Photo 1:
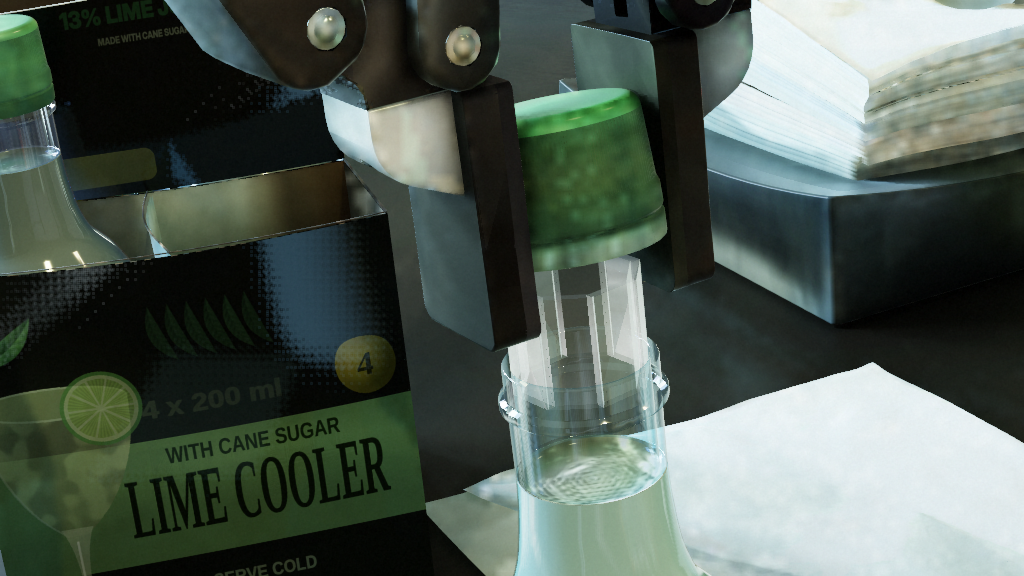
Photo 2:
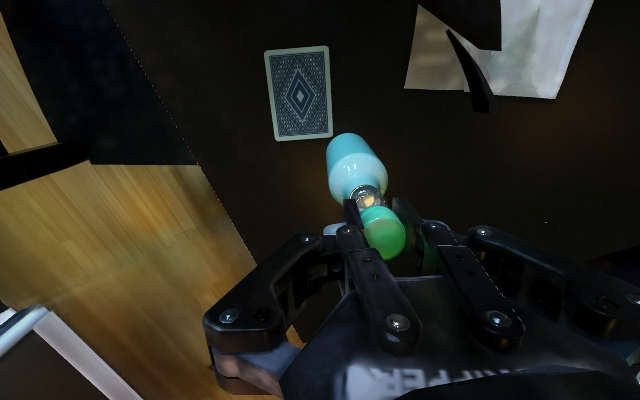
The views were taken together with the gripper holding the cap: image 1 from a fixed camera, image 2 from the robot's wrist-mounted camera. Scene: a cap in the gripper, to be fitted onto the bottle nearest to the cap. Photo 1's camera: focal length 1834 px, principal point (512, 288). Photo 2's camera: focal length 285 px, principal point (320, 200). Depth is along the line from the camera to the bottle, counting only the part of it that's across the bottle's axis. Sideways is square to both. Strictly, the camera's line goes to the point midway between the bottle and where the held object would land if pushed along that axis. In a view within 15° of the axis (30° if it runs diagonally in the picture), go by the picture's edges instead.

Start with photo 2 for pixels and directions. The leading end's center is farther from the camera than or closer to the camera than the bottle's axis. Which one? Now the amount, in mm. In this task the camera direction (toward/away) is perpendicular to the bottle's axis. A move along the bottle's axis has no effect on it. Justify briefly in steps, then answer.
Photo 2: leading end at (375, 226), bottle at (373, 220)
Photo 1: leading end at (578, 247), bottle at (570, 273)
Let g be the gap along the axis, d the offset away from photo 2's camera, and s the offset to the right in photo 2
s ≈ 0.2 mm
In photo 2 it looks 3.6 mm out along the axis: 0.49 g + 0.87 d = 3.6
In photo 1 it looks 3.5 mm out along the axis: 0.93 g - 0.23 d + 0.28 s = 3.5
Solving: g = 4.1 mm, d = 1.8 mm
So: 1.8 mm farther

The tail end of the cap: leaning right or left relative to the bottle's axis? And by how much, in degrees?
4 degrees right

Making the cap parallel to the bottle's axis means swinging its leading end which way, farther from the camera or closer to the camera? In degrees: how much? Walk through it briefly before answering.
If it were straight, the cap would be seen about 31° from end-on
It's seen about 22° from end-on
Its tail end leans 31 - 22 = 9° closer to the camera, so its leading end points farther from the camera
So: 9 degrees closer
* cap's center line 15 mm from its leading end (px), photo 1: (558, 144)
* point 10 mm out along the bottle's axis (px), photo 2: (376, 228)
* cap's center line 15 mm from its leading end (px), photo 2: (381, 235)
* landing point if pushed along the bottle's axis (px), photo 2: (374, 223)
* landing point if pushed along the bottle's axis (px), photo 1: (581, 274)
